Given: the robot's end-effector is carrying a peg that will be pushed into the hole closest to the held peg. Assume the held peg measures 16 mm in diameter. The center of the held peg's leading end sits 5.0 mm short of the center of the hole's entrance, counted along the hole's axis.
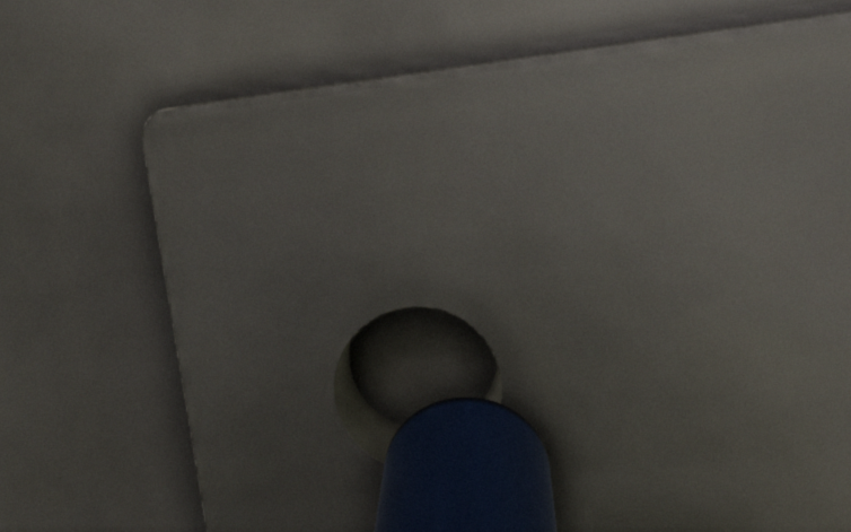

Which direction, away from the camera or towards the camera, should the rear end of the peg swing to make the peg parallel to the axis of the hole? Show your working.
Leading end at (466, 469)
10 mm back along its center line: (465, 529)
If it were straight, that would be at (466, 509)
The difference has a component of 21.0 px away from the camera
At about 10.97 px/mm, that's 21.0 / 10.97 = 1.9 mm
Its rear end leans asin(1.9 / 10) = 11° that way, so its leading end points towards the camera
So: Towards
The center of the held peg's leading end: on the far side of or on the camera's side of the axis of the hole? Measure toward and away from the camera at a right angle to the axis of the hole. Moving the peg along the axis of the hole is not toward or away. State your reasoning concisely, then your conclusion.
Leading end at (466, 469), hole at (417, 389)
Gap along the axis ≈ 5.0 mm
Pushed straight in, it lands at (467, 451)
Its miss has a component of 58.3 px away from the camera
Scale that way ≈ 9.63 px/mm
Offset = 58.3 / 9.63 = 6.1 mm
So: Far side
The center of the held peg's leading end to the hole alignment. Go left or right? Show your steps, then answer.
Leading end at (466, 469), hole at (417, 389)
Gap along the axis ≈ 5.0 mm
Pushed straight in, it lands at (467, 451)
Its miss has a component of 53.5 px right
Scale that way ≈ 9.87 px/mm
Offset = 53.5 / 9.87 = 5.4 mm
So: Left
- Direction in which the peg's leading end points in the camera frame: [0.03, -0.28, 0.96]
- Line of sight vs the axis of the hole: 16°
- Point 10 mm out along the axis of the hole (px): (413, 420)
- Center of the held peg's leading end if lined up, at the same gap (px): (415, 404)
